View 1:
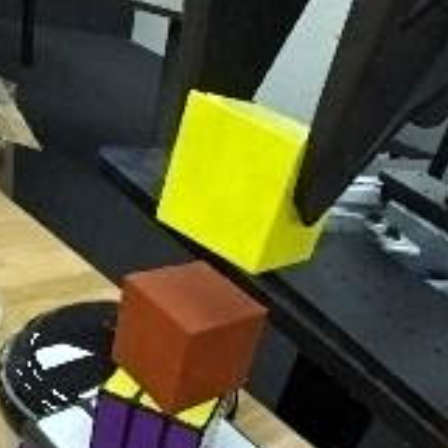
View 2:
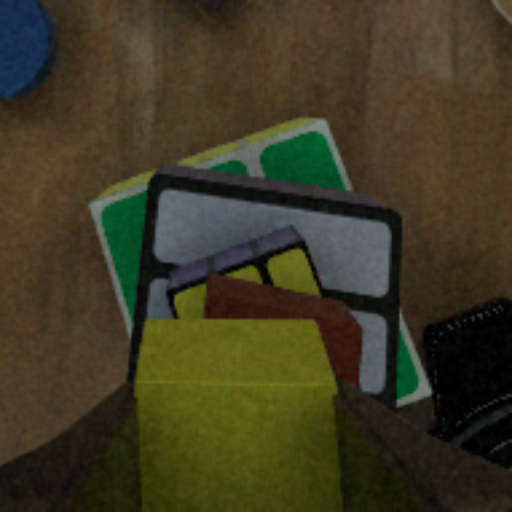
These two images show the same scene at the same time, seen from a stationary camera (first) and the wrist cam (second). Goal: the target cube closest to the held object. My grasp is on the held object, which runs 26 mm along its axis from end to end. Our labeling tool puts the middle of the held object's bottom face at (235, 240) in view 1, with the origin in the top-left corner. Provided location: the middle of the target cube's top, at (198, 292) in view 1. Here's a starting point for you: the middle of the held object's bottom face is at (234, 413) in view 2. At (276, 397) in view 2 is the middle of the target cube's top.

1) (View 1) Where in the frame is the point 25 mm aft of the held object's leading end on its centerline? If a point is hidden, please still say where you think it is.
(276, 123)
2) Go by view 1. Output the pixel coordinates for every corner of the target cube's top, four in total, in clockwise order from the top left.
(122, 274), (203, 259), (270, 310), (191, 333)
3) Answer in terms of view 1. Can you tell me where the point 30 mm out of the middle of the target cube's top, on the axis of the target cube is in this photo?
(228, 172)
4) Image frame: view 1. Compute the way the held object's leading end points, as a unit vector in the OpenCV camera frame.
[-0.34, 0.81, 0.47]
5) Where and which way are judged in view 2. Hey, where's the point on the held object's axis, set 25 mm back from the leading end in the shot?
(240, 497)
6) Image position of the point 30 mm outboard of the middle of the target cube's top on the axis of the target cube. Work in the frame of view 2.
(291, 455)
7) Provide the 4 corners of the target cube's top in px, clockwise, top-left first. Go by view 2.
(208, 292), (365, 326), (349, 510), (185, 471)
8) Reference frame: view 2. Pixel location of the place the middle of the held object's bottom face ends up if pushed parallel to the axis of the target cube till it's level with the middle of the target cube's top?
(231, 383)
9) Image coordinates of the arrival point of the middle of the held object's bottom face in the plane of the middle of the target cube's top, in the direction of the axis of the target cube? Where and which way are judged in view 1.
(216, 309)
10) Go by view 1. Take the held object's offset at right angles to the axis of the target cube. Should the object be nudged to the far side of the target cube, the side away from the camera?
Yes
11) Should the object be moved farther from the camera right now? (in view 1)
Yes
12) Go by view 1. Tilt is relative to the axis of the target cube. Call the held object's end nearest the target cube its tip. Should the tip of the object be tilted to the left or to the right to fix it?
The tip should be tilted to the right.
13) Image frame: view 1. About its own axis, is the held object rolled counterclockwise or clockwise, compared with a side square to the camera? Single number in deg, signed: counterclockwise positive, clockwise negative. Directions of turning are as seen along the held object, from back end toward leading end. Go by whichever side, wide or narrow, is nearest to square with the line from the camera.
-28
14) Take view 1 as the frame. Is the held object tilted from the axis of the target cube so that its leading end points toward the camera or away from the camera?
toward
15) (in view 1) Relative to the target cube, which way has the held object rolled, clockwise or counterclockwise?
counterclockwise
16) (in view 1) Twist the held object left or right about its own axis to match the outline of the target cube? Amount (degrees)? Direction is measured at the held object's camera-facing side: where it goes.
left, 11°
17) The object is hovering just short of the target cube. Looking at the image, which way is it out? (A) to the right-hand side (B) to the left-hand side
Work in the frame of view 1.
A
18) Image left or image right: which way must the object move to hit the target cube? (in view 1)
Image left
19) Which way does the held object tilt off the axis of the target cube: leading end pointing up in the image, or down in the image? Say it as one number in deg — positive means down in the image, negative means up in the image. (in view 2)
-7
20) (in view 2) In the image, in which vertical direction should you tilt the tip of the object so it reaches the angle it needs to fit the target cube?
Down
